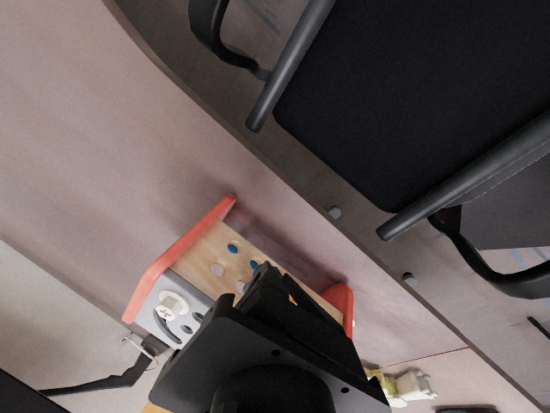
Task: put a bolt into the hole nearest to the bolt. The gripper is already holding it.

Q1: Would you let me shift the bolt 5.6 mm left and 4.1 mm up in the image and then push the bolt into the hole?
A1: Yes. It's already straight, so go ahead.
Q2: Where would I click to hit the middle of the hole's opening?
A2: (243, 286)
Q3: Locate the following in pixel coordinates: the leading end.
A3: (247, 291)
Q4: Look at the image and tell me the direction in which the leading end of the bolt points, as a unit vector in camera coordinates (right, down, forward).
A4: [-0.54, 0.55, 0.63]
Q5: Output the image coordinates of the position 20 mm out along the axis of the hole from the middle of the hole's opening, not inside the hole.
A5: (251, 280)
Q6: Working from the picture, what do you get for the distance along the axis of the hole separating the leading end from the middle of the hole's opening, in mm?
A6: 0.6
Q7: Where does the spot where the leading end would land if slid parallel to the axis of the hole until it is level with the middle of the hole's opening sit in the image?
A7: (247, 291)
